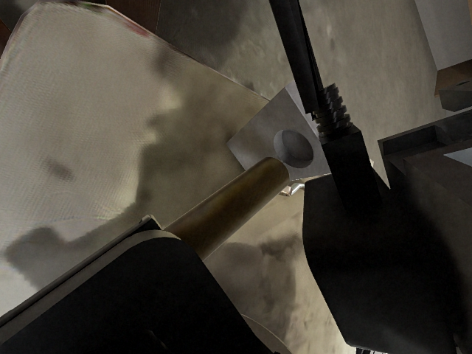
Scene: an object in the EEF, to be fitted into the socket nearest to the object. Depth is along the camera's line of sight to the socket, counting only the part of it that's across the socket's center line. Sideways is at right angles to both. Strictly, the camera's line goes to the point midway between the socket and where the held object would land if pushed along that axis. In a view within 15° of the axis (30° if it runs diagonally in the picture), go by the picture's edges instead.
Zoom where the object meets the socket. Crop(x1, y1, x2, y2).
crop(180, 90, 370, 280)
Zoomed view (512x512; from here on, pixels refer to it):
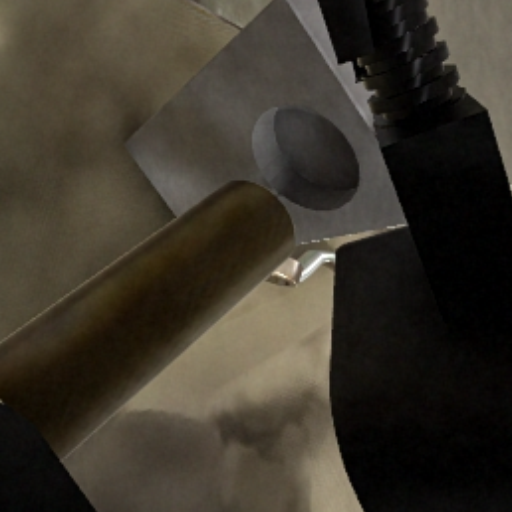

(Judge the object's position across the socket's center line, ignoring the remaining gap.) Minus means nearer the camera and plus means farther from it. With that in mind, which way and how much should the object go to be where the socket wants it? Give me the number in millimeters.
-17.8 mm

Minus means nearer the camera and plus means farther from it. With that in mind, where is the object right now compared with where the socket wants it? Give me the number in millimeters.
+17.8 mm
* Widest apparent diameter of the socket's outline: 124 px
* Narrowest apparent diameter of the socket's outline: 88 px
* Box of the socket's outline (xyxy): [251, 105, 360, 211]
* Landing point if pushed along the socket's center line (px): (280, 198)
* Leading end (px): (259, 218)
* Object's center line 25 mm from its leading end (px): (202, 263)
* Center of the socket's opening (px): (301, 161)

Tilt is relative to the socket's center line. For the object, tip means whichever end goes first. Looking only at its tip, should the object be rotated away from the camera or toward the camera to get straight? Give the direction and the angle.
Toward the camera, 5°

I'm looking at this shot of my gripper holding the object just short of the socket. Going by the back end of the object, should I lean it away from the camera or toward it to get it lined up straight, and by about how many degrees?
Away from the camera, 5°
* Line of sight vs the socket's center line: 48°
